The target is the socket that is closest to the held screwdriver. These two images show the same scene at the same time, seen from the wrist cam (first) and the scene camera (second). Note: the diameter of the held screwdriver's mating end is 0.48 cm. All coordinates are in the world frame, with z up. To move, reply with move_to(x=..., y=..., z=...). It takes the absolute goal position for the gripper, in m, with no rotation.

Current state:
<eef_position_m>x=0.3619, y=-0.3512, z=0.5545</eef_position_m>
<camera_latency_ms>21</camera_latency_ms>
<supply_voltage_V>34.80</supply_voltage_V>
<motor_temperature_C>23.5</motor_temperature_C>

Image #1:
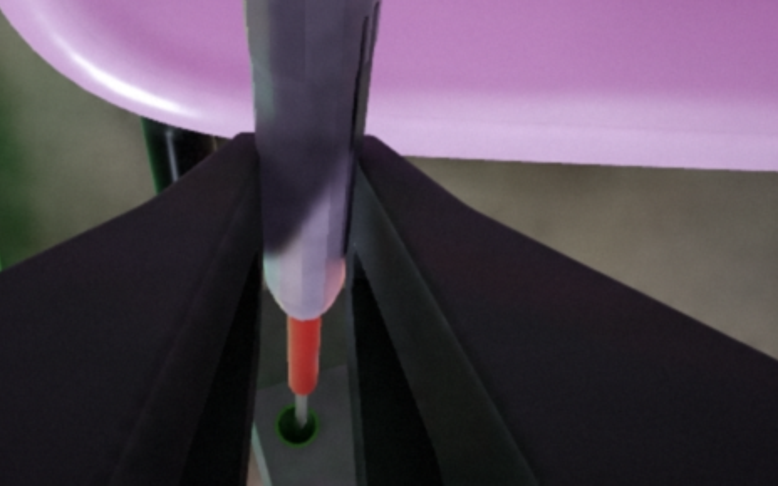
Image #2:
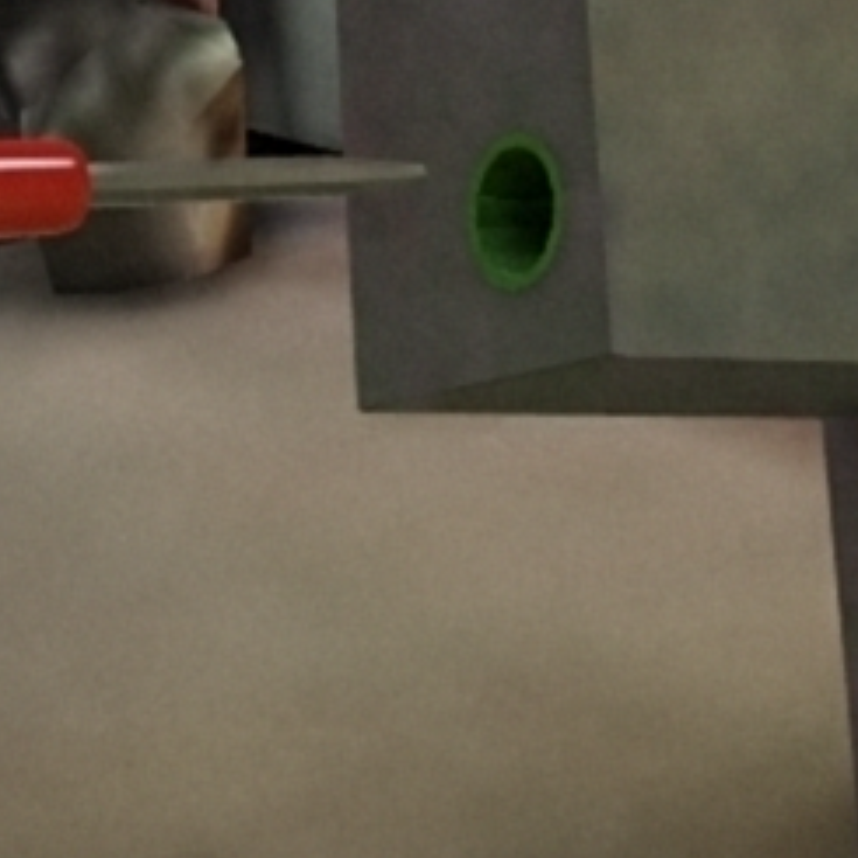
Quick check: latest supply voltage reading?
34.80 V
